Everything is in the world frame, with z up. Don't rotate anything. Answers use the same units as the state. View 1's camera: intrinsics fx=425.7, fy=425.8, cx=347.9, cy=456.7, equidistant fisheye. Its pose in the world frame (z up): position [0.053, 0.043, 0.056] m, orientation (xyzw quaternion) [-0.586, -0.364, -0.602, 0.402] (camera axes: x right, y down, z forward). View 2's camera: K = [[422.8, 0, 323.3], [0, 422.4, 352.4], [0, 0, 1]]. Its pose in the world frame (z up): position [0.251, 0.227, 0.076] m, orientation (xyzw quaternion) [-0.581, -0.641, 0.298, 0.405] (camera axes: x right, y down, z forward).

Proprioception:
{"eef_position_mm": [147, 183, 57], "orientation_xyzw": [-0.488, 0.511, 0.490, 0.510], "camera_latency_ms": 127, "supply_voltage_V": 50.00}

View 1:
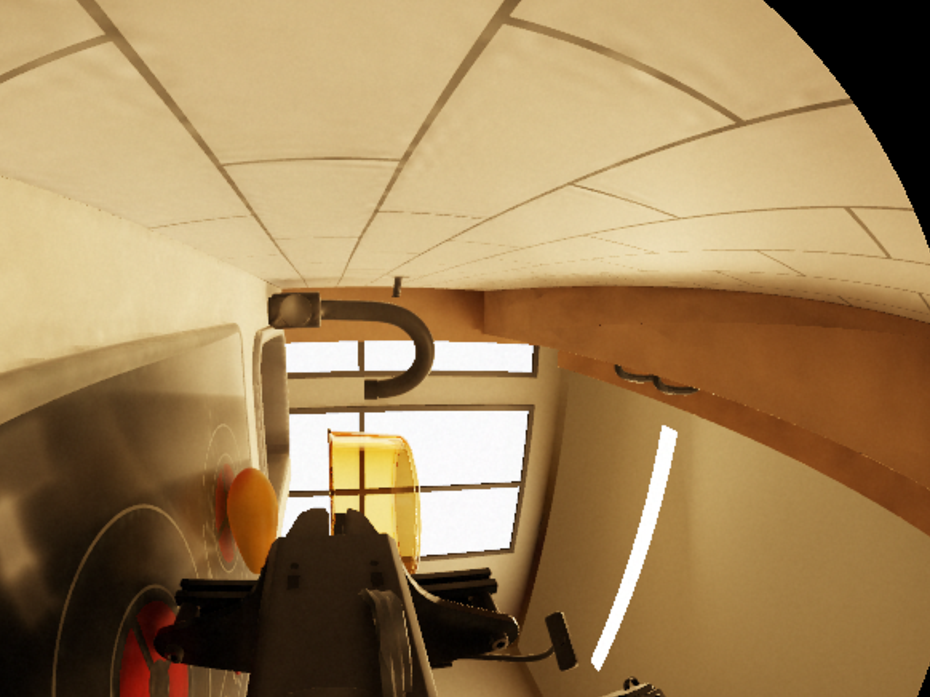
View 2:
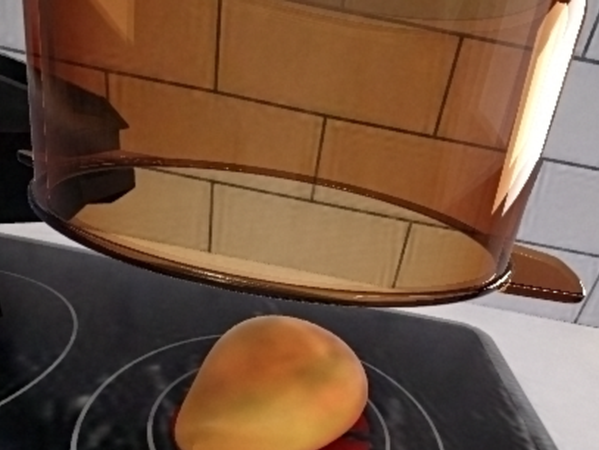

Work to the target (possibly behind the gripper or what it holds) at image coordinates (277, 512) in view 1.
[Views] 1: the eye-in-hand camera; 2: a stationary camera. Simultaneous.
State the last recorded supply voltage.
50.00 V
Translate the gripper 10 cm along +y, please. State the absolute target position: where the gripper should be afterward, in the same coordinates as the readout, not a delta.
[147, 283, 57]
